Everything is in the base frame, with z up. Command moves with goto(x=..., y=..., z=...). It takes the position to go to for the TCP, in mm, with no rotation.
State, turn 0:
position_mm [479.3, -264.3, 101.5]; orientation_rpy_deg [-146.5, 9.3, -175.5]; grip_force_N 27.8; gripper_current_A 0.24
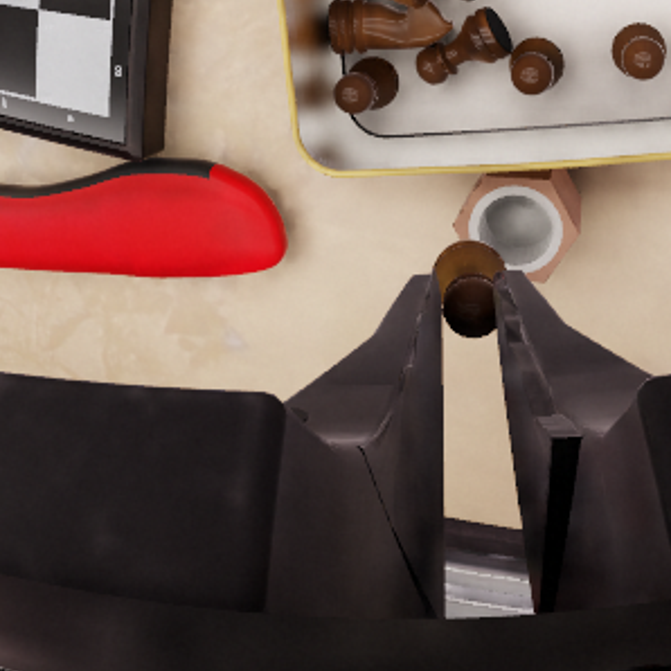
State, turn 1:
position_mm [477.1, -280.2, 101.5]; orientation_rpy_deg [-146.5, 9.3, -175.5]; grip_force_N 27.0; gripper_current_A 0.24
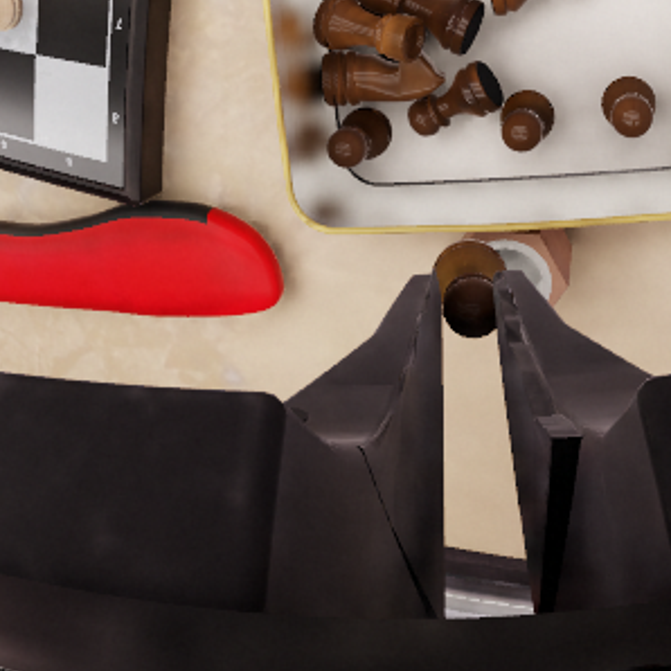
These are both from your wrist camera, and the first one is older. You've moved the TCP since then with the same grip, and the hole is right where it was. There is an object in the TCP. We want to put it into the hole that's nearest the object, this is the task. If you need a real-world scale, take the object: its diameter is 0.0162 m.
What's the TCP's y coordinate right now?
-280.2 mm

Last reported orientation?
[-146.5, 9.3, -175.5]

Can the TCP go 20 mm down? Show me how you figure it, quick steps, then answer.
Now at [477.1, -280.2, 101.5]
Move by [0.0, 0.0, -20.0]
x: 477.1 + 0.0 = 477.1
y: -280.2 + 0.0 = -280.2
z: 101.5 - 20.0 = 81.5
Final answer: goto(x=477.1, y=-280.2, z=81.5)
